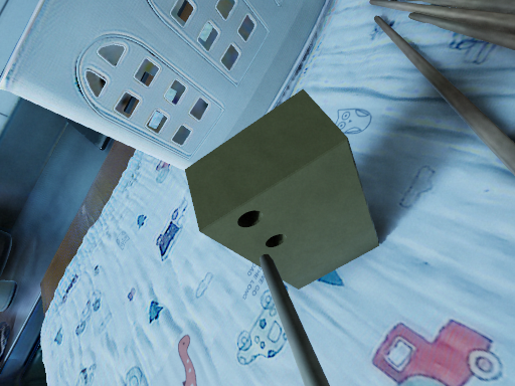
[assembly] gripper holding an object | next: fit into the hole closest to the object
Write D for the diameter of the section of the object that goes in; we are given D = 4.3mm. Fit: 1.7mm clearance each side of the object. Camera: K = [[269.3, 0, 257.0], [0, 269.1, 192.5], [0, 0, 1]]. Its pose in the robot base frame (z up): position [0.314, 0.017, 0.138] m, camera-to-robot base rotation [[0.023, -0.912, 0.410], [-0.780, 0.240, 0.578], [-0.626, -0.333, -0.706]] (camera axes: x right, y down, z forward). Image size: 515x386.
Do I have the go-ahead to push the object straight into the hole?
Not yet. Swing the object's tail end 3° away from the viewer, pivoting on its leading end. Then guide it straight in.

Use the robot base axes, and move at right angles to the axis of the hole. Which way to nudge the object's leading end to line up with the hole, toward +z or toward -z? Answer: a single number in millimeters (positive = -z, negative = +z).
-1

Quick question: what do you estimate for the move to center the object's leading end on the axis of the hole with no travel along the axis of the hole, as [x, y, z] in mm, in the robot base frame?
[0.3, -0.5, 0.6]

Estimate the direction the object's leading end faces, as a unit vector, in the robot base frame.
[0.88, 0.47, -0.04]

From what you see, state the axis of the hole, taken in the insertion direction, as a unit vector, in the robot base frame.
[0.90, 0.44, 0.00]

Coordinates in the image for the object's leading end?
(264, 256)

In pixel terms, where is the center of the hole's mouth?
(250, 219)

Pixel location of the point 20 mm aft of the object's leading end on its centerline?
(296, 334)

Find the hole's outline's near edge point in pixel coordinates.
(247, 212)

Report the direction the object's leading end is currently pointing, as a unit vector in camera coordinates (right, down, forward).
[-0.32, -0.68, 0.66]

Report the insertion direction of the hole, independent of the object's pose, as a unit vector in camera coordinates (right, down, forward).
[-0.32, -0.71, 0.62]

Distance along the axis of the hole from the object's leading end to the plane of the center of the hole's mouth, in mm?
12 mm

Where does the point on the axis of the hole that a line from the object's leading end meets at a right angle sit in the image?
(264, 255)

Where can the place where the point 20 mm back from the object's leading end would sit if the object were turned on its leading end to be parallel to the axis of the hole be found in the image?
(295, 335)

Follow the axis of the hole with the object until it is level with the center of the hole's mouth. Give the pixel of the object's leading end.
(250, 221)

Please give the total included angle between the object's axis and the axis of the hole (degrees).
3°
